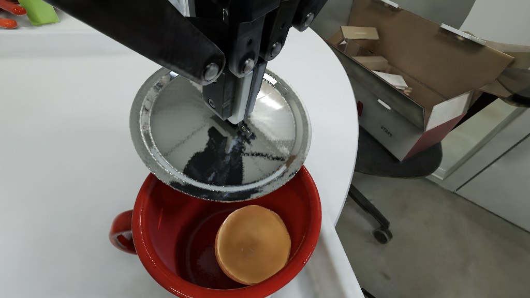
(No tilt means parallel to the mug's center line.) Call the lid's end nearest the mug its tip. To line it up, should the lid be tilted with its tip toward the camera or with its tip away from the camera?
Tilt it 12° with its tip toward the camera.
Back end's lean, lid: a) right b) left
a
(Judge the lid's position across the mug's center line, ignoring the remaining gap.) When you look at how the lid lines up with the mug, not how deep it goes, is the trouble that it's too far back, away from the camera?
Yes
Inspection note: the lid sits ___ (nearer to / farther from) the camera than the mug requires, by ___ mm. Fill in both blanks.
Farther from, 44.1 mm
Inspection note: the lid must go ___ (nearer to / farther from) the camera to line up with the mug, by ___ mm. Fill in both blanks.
Nearer to, 44.1 mm
